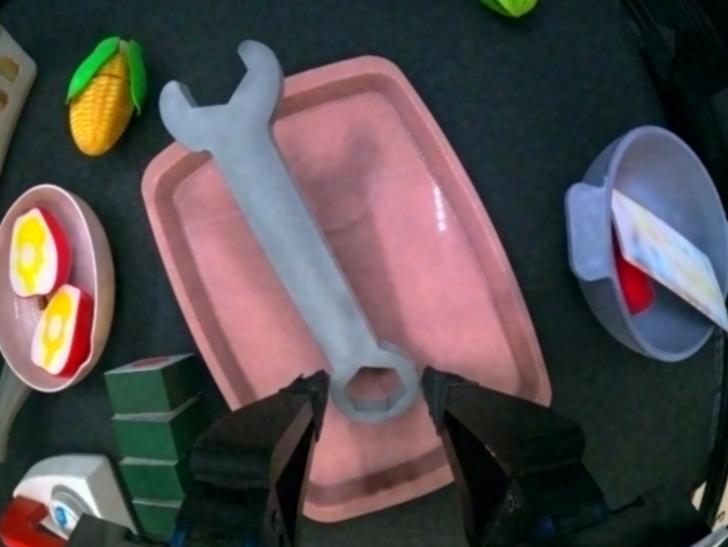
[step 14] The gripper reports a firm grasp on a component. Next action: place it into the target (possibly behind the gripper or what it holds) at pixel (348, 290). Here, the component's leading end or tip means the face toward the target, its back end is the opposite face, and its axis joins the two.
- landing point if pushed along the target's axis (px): (309,260)

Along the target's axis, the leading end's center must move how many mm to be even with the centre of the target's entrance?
Unclear from nearly end-on: probably 13 to 29 mm. A look from the side would settle it.
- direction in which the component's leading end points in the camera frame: [-0.05, -0.38, 0.92]

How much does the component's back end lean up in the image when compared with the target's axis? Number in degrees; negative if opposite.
-19.9

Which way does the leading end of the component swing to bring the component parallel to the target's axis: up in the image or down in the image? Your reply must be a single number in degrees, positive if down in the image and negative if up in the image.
19.9

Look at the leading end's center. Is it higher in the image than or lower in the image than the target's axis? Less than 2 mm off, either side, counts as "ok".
higher

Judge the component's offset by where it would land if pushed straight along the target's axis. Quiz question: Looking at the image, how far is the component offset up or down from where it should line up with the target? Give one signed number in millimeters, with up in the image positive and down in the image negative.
+14 mm
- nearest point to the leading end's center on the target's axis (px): (348,290)
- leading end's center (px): (301,254)

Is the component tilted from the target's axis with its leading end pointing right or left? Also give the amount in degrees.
1.1° left

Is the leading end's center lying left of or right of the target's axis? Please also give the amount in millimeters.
17 mm left

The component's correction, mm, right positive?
17 mm
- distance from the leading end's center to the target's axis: 22 mm
